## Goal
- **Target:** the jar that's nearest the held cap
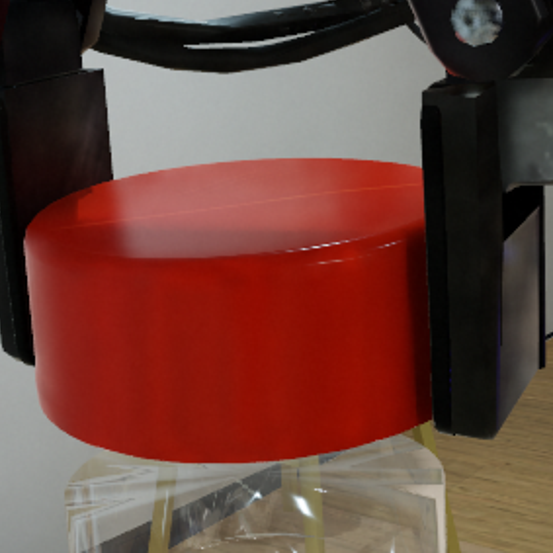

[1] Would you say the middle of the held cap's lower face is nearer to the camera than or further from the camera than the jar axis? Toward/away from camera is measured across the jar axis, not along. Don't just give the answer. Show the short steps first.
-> Bottom at x=258, y=366, jar at x=252, y=473
Gap along the axis ≈ 15.7 mm
Pushed straight on, it lands at x=266, y=484
Its miss has a component of 11.9 px nearer to the camera
Scale that way ≈ 2.86 px/mm
Offset = 11.9 / 2.86 = 4.2 mm
Answer: Nearer
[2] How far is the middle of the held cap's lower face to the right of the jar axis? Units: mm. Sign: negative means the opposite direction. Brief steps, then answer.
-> Bottom at x=258, y=366, jar at x=252, y=473
Gap along the axis ≈ 15.7 mm
Pushed straight on, it lands at x=266, y=484
Its miss has a component of 13.0 px to the right
Scale that way ≈ 7.63 px/mm
Offset = 13.0 / 7.63 = 1.7 mm
Answer: +1.7
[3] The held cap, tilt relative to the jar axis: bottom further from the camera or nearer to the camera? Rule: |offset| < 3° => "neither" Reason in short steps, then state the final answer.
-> If it were straight, the held cap would be seen about 74° from end-on
It's seen about 69° from end-on
Its back end leans 74 - 69 = 5° nearer to the camera, so its bottom points further from the camera
Answer: Further
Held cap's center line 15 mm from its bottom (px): x=249, y=253
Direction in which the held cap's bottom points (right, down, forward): [0.09, 0.97, 0.22]
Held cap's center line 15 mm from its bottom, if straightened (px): x=250, y=250
